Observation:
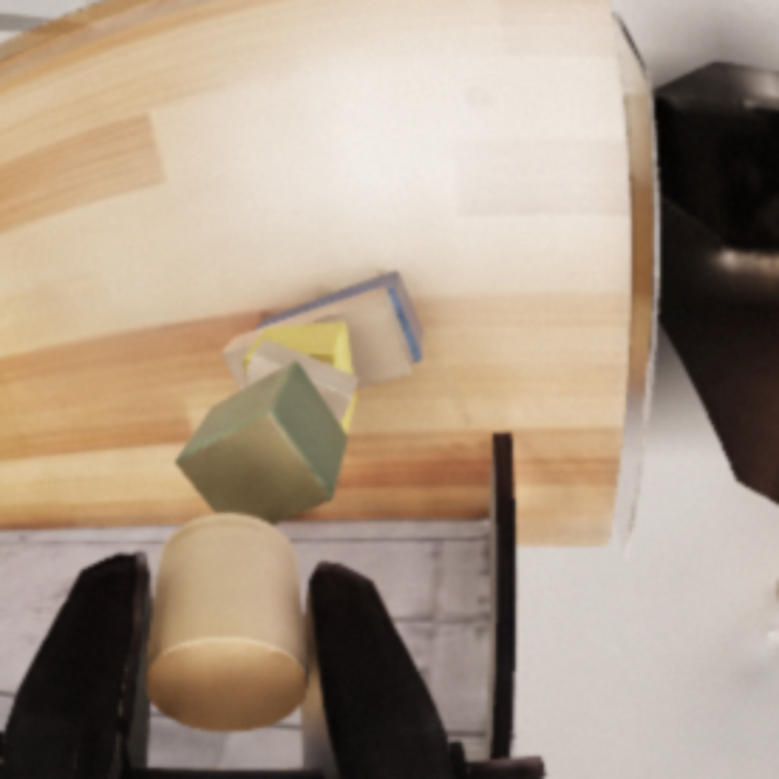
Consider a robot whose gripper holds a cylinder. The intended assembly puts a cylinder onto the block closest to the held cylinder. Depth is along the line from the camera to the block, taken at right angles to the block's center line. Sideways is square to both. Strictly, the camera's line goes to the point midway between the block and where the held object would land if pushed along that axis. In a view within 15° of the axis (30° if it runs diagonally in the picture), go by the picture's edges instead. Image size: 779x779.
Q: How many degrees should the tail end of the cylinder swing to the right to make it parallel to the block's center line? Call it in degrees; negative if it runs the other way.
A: -15

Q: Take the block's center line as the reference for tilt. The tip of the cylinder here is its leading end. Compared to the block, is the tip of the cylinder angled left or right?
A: Left.

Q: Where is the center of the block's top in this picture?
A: x=251, y=481

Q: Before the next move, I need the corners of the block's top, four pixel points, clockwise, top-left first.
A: x=171, y=462, x=270, y=410, x=334, y=501, x=235, y=542

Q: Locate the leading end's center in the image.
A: x=228, y=565

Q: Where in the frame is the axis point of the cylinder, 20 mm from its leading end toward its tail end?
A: x=226, y=643

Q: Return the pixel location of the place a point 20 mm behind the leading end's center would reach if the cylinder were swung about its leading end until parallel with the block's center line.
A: x=197, y=638

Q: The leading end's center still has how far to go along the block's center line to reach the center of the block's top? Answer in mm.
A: 30.8 mm

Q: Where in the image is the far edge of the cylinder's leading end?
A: x=209, y=609

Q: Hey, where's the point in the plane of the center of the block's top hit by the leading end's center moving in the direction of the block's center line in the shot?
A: x=264, y=481

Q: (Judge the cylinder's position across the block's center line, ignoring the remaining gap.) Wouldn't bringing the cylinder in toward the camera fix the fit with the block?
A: No

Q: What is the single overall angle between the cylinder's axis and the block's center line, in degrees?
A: 15°
